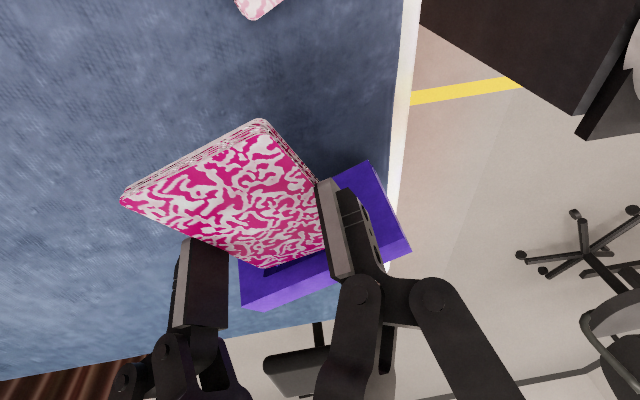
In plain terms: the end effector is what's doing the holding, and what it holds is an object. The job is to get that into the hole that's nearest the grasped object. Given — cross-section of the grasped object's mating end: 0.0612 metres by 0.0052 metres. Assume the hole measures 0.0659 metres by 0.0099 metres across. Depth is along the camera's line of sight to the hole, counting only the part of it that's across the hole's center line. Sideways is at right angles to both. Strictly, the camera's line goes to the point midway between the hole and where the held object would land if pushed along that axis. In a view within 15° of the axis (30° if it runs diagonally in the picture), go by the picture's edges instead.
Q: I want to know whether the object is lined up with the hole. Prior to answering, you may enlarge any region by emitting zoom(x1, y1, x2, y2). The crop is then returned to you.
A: zoom(90, 50, 440, 400)
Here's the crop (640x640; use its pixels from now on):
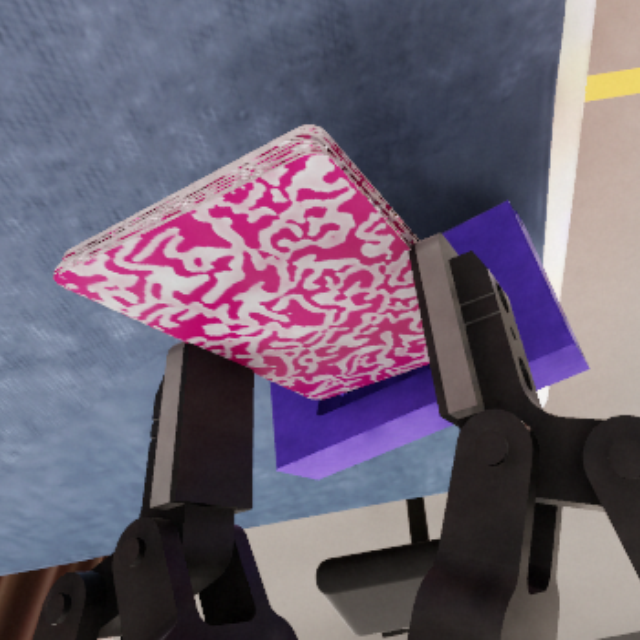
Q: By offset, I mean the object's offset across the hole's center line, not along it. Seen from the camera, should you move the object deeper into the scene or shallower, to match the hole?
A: Deeper
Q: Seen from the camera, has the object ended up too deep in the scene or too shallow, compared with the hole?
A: Too shallow
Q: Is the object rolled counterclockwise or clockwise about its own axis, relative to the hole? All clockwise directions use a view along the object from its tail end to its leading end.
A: clockwise
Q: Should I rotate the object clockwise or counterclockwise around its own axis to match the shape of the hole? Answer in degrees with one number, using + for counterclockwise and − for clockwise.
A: 4
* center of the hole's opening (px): (402, 365)
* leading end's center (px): (403, 365)
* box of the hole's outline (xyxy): [316, 314, 496, 412]
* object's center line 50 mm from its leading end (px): (304, 299)
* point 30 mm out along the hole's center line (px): (351, 330)
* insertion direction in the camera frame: [0.43, 0.44, 0.79]
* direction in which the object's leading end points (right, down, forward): [0.42, 0.44, 0.79]
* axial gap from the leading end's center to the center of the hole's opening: 4 mm
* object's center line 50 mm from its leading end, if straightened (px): (302, 299)
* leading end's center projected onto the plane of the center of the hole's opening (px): (409, 369)
